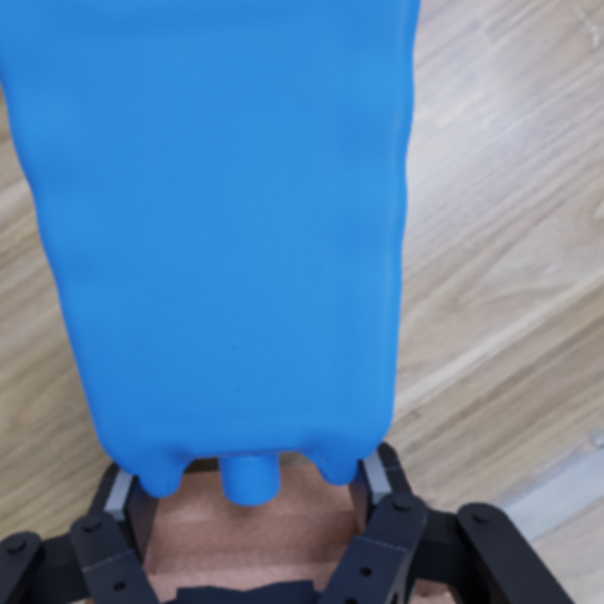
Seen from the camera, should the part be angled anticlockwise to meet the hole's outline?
Yes
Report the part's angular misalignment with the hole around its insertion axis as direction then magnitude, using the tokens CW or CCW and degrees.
CW 2
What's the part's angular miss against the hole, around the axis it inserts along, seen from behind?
2 degrees clockwise
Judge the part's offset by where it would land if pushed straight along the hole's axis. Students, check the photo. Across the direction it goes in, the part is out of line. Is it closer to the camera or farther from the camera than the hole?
Farther
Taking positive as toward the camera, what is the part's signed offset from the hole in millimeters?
-2 mm
